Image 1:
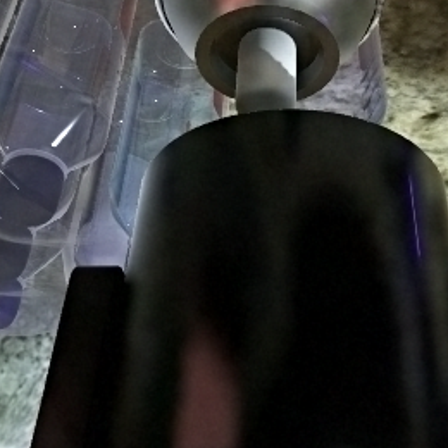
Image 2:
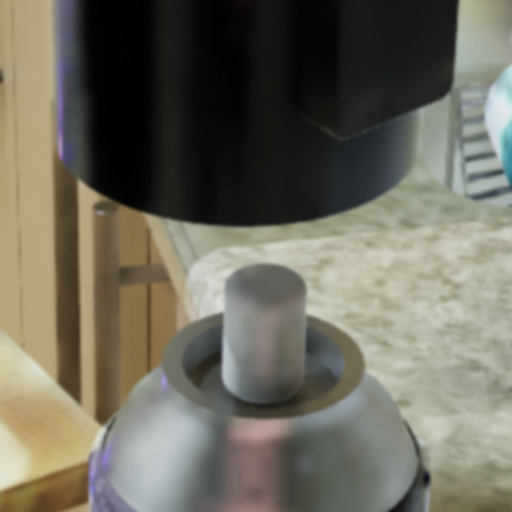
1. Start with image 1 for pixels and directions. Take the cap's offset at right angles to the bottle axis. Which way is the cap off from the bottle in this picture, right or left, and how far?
Right, 4.9 mm

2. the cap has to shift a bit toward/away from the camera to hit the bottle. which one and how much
away, 1.6 mm
